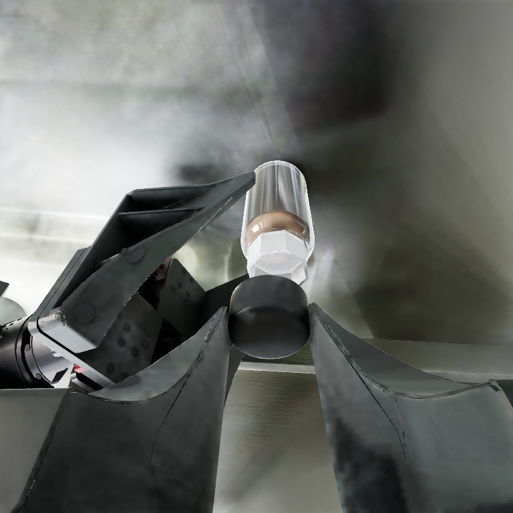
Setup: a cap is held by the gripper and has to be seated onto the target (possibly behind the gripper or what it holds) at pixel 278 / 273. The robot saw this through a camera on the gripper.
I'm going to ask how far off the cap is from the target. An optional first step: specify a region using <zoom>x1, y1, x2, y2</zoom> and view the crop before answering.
<zoom>200, 210, 350, 360</zoom>
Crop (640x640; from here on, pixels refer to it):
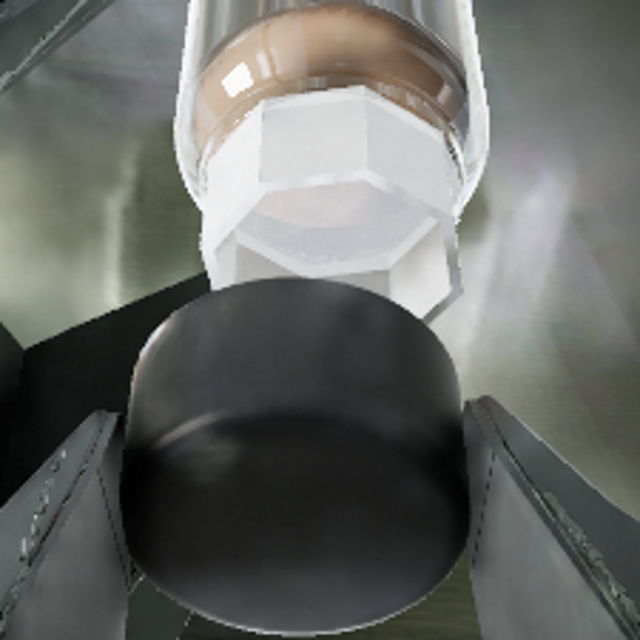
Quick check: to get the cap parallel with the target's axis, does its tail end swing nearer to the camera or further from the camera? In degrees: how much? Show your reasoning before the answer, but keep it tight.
If it were straight, the cap would be seen about 49° from end-on
It's seen about 46° from end-on
Its tail end leans 49 - 46 = 3° nearer to the camera, so its leading end points further from the camera
=> 3 deg further
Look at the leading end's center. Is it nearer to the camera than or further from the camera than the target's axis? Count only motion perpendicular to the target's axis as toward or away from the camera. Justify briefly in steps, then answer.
Leading end at (295, 398), target at (334, 272)
Gap along the axis ≈ 13.4 mm
Pushed straight on, it lands at (296, 313)
Its miss has a component of 40.5 px further from the camera
Scale that way ≈ 6.04 px/mm
Offset = 40.5 / 6.04 = 6.7 mm
=> further
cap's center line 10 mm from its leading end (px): (293, 465)
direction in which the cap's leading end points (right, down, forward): [0.05, -0.61, 0.79]
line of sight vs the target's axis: 44 deg
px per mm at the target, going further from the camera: 6.2
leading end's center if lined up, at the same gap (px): (335, 357)
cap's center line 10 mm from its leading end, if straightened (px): (294, 469)
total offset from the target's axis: 8.0 mm
